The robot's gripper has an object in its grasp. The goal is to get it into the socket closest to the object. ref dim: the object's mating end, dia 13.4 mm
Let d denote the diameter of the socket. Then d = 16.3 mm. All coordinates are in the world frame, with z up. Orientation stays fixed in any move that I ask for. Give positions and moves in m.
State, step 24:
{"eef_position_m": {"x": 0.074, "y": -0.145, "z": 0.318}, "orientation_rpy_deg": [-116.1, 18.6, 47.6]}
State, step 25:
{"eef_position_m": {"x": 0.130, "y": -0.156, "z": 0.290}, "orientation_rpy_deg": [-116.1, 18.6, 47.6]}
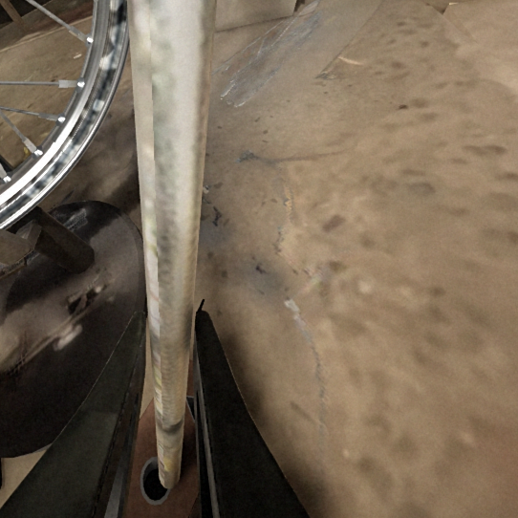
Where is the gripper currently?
{"x": 0.130, "y": -0.156, "z": 0.290}
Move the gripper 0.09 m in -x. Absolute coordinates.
{"x": 0.040, "y": -0.156, "z": 0.290}
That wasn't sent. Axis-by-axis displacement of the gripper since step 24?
{"x": 0.056, "y": -0.011, "z": -0.028}
